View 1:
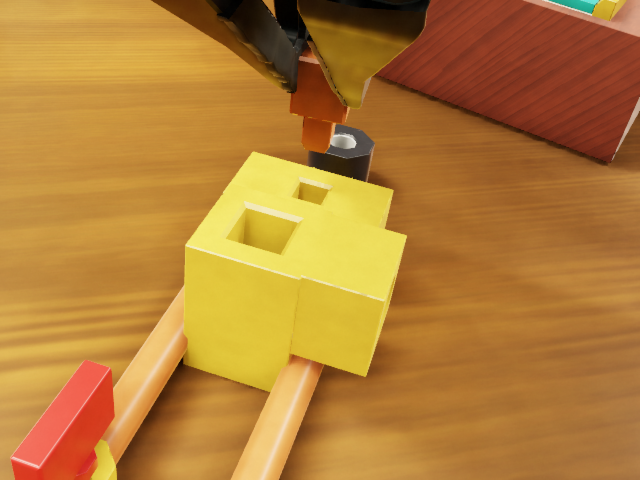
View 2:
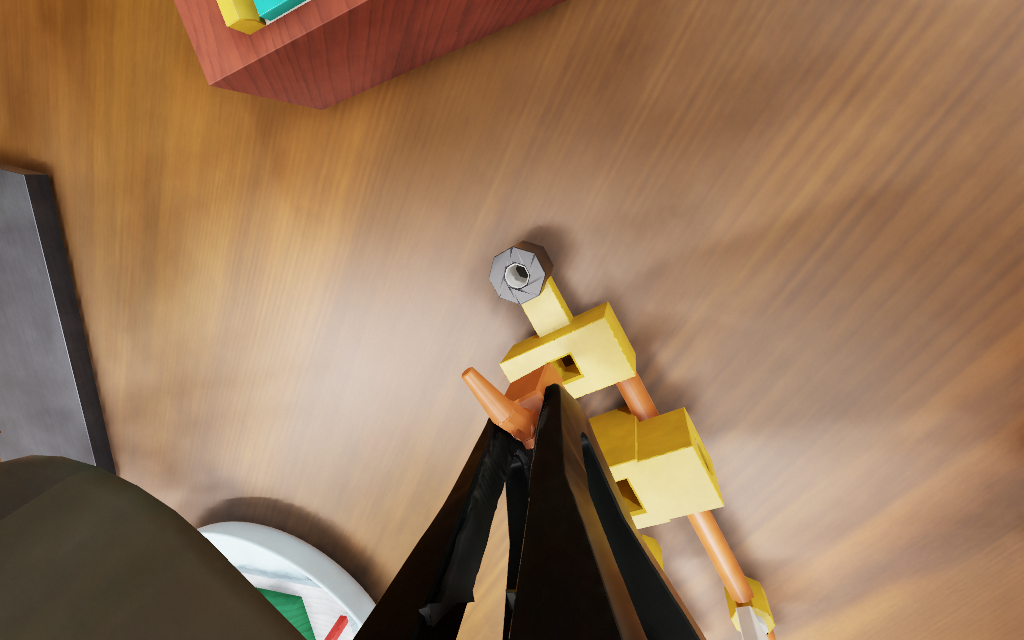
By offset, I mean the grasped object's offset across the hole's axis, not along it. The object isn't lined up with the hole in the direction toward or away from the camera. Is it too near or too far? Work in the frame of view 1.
Too far

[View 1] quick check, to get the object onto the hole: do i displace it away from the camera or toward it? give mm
toward the camera, 6 mm

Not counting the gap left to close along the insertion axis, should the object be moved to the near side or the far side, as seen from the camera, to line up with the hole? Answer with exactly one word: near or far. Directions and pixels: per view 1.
near

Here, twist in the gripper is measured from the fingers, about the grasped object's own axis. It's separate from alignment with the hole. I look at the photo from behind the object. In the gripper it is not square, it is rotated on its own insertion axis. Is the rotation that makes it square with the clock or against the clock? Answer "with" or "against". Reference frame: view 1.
with

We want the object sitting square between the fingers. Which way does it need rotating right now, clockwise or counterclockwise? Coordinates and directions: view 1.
It needs rotating clockwise, by 7°.

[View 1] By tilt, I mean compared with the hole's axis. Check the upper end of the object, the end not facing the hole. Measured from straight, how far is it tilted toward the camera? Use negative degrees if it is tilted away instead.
3°

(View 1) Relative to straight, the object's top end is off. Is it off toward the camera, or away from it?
toward

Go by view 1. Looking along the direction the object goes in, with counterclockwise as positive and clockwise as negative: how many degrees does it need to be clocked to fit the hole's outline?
-5°

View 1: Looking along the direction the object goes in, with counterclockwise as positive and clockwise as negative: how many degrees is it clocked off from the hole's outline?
5°
